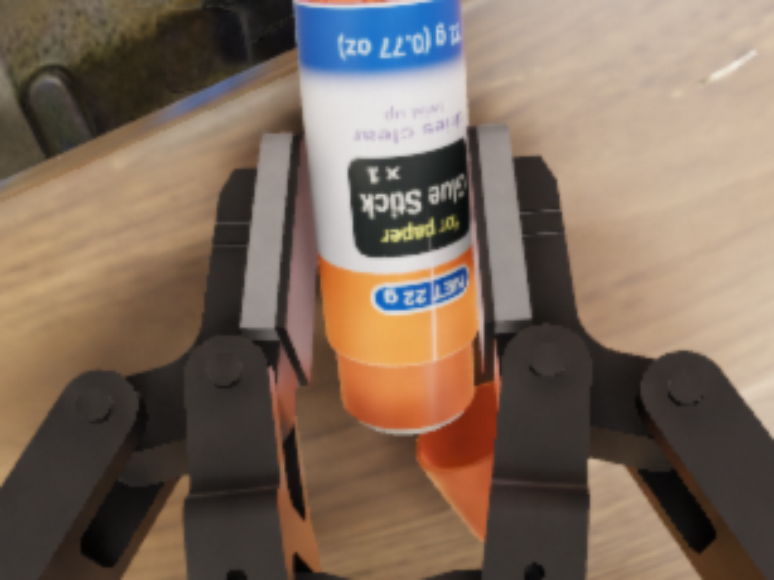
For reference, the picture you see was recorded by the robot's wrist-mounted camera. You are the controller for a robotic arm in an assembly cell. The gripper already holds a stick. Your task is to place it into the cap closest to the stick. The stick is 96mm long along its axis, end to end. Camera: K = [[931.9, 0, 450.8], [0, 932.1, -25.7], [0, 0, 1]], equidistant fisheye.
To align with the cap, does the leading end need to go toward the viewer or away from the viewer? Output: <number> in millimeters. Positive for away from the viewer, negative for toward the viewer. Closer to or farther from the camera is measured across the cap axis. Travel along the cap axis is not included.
5
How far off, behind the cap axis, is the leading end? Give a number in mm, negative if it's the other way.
-5
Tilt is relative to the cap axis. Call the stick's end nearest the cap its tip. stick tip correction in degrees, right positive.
25
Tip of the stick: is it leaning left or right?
Left.
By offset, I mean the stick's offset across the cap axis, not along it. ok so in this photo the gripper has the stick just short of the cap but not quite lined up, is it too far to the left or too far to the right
too far to the left
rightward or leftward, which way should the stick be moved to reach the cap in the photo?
rightward
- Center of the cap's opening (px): (474, 424)
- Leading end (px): (409, 403)
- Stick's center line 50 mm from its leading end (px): (388, 156)
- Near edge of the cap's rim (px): (495, 451)
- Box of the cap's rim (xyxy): [419, 382, 529, 468]
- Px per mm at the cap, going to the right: 5.0
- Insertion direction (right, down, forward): [0.48, 0.87, 0.13]
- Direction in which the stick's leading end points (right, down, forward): [0.05, 0.99, 0.13]
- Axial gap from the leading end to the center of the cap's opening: 15 mm
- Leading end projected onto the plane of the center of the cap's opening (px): (448, 457)
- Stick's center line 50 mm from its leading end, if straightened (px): (265, 189)
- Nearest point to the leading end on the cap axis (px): (436, 370)
